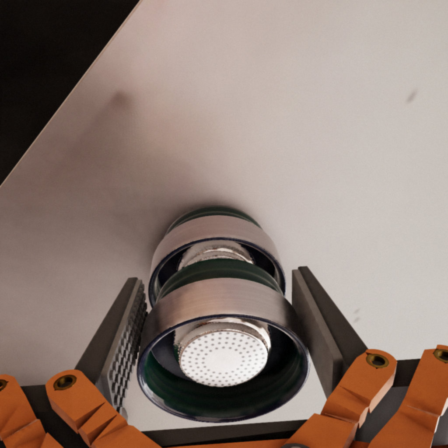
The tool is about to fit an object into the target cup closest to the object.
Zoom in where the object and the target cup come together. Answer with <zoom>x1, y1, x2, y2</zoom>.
<zoom>100, 160, 320, 380</zoom>
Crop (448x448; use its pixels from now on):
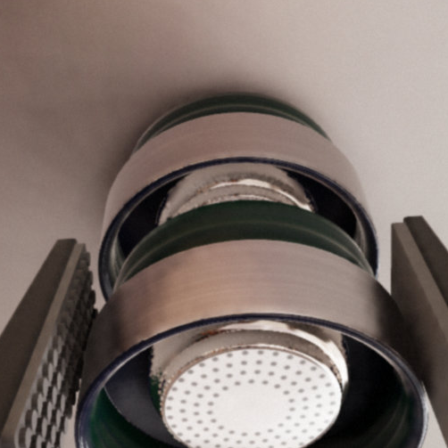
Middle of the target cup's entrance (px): (240, 273)
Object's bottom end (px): (244, 298)
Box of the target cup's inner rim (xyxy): [104, 163, 372, 364]
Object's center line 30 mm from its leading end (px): (251, 407)
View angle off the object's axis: 46°
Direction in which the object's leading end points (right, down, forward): [-0.05, -0.55, 0.83]
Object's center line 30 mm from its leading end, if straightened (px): (253, 406)
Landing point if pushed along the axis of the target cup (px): (242, 274)
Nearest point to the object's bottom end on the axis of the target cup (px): (242, 298)
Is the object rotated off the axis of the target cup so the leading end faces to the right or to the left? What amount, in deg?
Right, 1°
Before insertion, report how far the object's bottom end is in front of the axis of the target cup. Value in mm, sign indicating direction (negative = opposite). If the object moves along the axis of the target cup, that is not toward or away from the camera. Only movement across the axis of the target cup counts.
-0.2
